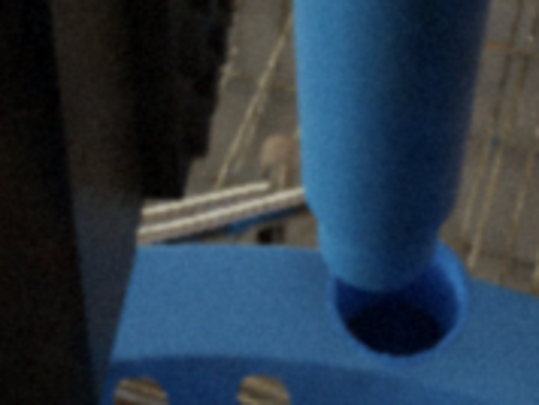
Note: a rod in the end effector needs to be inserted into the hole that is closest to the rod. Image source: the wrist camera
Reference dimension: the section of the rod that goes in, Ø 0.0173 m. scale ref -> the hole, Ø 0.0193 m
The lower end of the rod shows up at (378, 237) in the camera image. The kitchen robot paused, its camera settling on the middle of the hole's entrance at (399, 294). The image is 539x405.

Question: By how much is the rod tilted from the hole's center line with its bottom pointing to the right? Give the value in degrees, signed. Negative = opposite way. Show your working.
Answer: Bottom at (378, 237)
50 mm back along its center line: (389, 45)
If it were straight, that would be at (392, 51)
The difference has a component of 4.1 px to the left
At about 8.75 px/mm, that's 4.1 / 8.75 = 0.5 mm
Its rear end leans asin(0.5 / 50) = 1° that way, so its bottom points to the right
=> +1
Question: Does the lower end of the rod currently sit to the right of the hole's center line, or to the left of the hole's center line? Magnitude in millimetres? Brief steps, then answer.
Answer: Bottom at (378, 237), hole at (399, 294)
Gap along the axis ≈ 16.2 mm
Pushed straight in, it lands at (374, 282)
Its miss has a component of 26.0 px to the left
Scale that way ≈ 6.48 px/mm
Offset = 26.0 / 6.48 = 4.0 mm
=> left, 4.0 mm
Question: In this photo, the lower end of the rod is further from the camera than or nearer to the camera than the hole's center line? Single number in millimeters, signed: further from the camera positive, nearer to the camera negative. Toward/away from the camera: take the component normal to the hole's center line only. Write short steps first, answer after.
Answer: Bottom at (378, 237), hole at (399, 294)
Gap along the axis ≈ 16.2 mm
Pushed straight in, it lands at (374, 282)
Its miss has a component of 9.4 px further from the camera
Scale that way ≈ 6.12 px/mm
Offset = 9.4 / 6.12 = 1.5 mm
=> +1.5
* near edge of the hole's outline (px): (394, 355)
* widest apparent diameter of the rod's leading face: 119 px
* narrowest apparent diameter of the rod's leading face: 108 px
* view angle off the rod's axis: 26 degrees
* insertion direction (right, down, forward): [-0.06, 0.58, 0.81]
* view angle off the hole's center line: 23 degrees
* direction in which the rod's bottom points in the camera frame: [-0.05, 0.60, 0.80]
